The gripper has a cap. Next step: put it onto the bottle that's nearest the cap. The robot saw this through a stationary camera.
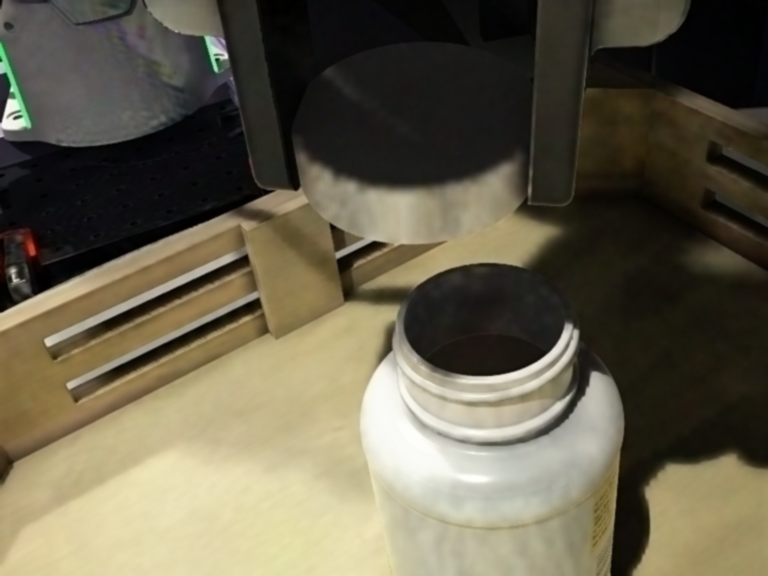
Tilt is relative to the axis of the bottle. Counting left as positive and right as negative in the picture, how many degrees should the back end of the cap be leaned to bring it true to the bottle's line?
2°

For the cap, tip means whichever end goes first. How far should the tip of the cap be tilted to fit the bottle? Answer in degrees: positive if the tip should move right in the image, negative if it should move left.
+2°
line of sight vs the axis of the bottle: 47°
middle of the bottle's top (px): (483, 317)

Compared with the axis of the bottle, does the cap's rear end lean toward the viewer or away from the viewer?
toward
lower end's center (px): (418, 161)
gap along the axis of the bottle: 38.3 mm
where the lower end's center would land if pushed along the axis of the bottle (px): (436, 326)

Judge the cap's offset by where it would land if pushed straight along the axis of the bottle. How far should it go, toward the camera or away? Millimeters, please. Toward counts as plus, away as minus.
-1.4 mm

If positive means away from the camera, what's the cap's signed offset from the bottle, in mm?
-1.4 mm
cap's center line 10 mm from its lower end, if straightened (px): (412, 109)
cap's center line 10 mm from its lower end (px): (415, 112)
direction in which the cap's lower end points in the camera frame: [0.08, 0.68, 0.72]
